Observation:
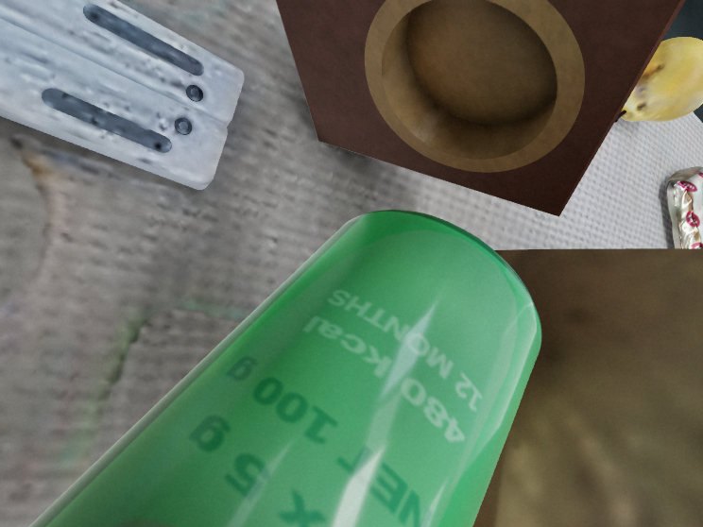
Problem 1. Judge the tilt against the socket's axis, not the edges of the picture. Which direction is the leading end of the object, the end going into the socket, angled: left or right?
right
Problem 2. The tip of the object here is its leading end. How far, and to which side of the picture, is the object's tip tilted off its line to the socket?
6.9° to the right
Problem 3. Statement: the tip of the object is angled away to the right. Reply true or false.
true
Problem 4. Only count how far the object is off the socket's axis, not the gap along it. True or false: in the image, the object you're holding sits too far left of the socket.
False
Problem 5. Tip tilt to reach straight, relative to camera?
16.8° toward the camera.
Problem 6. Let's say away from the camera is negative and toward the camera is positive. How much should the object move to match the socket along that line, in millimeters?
-1.9 mm
